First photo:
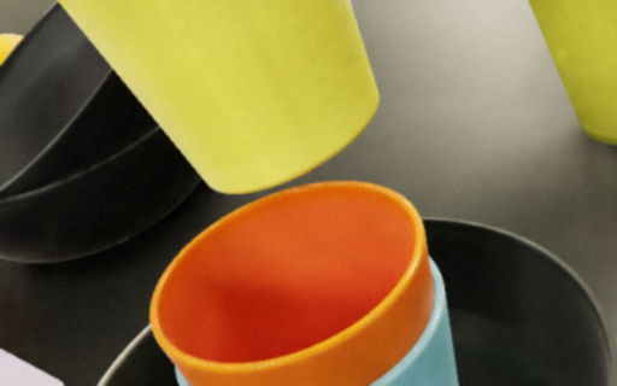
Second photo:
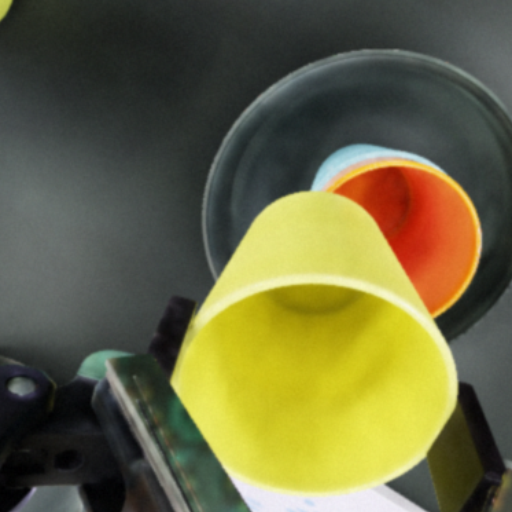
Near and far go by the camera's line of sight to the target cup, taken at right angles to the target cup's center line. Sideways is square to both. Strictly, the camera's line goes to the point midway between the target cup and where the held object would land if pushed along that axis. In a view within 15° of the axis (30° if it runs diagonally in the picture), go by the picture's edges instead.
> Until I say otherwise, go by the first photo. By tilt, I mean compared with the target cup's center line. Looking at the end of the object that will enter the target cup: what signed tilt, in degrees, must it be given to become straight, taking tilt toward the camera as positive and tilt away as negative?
-6°

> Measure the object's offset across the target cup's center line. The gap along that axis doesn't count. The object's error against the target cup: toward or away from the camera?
Away

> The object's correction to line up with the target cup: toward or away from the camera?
Toward

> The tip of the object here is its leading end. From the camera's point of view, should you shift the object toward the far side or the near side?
The near side

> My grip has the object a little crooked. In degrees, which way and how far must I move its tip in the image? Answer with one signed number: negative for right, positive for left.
6°

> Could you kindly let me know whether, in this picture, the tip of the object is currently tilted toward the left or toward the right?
The tip is tilted toward the right.

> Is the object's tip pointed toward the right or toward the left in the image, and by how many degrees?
Toward the right, 6°

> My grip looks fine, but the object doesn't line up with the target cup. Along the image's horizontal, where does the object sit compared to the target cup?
To the right of it.

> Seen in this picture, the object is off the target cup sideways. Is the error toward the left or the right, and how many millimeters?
Toward the right, 15.7 mm
